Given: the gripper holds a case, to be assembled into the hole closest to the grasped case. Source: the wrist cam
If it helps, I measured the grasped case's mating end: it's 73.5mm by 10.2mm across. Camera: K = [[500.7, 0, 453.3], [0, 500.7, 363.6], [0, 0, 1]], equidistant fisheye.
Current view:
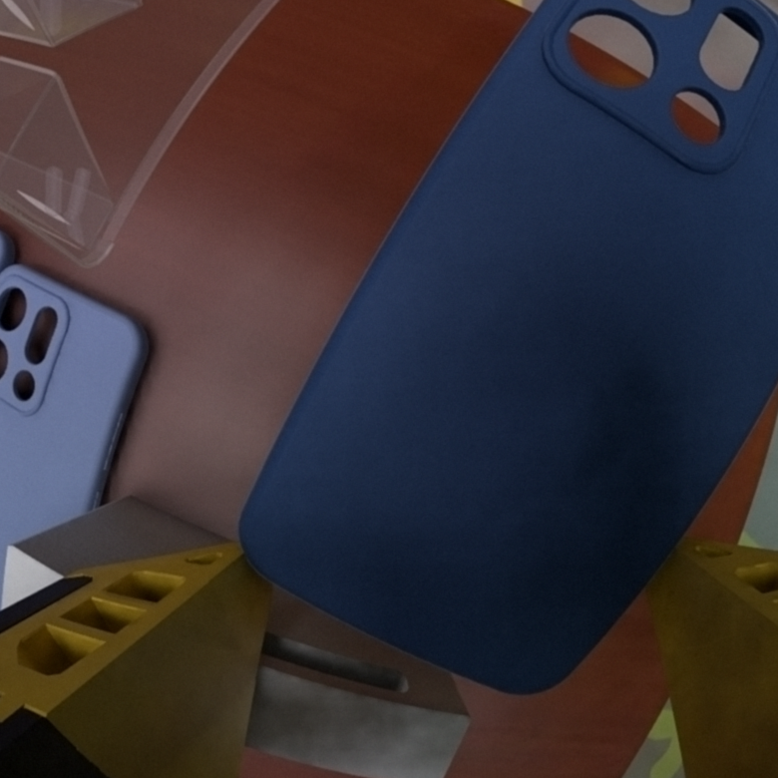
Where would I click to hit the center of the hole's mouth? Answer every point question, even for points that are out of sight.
(251,637)
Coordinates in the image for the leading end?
(388,634)
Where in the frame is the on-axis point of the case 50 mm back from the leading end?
(527,432)
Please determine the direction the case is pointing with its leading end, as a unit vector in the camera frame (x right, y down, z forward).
[-0.51, 0.85, 0.11]
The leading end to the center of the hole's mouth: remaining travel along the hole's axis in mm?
16.2 mm
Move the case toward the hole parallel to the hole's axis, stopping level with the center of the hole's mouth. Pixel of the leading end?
(365,695)
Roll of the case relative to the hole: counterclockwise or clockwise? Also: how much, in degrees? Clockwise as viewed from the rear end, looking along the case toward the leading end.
Clockwise, 6°
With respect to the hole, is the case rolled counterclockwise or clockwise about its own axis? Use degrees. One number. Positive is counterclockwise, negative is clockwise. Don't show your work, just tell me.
-6
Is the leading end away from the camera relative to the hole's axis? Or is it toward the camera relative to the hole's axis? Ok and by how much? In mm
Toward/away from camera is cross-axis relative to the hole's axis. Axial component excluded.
Toward, 8.0 mm
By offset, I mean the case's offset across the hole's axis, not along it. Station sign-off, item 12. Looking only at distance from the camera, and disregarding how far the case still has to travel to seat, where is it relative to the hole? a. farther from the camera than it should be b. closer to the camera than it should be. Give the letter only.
b
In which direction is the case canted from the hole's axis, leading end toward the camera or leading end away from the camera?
Away
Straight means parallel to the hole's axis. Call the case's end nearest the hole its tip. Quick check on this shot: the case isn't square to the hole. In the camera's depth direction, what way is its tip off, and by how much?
Away from the camera, 16°
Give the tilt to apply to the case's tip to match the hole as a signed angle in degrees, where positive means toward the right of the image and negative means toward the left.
+10°
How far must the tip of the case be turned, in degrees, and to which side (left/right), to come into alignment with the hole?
10 degrees, right
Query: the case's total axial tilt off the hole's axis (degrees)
19°
